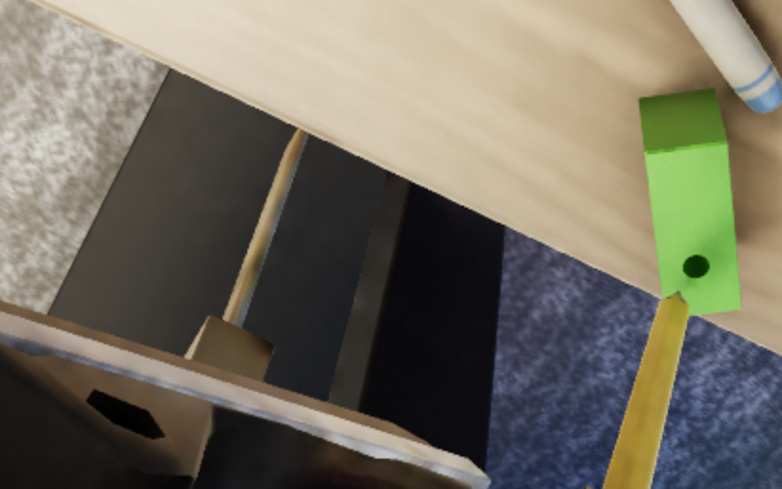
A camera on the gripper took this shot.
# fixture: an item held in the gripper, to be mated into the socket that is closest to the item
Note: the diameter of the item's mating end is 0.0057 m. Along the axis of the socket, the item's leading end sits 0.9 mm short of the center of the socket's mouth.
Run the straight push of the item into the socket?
No. Swing the item's tail end 5.9 deg right and 16.6 deg to the far side, pivoting on its leading end. Shift the item 5 mm right and 6 mm to the near side. Then push it straight in.

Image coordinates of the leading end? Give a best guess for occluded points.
[678, 291]

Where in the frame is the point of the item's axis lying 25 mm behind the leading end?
[670, 323]

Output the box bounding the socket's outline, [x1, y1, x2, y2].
[682, 255, 709, 278]

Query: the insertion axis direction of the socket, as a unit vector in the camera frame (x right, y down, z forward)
[0.01, -0.53, 0.85]

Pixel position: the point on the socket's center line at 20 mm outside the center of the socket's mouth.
[703, 312]

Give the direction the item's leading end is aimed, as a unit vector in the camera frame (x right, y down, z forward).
[0.16, -0.29, 0.94]

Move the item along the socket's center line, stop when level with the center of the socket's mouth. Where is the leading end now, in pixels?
[678, 290]

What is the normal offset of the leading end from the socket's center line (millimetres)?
7
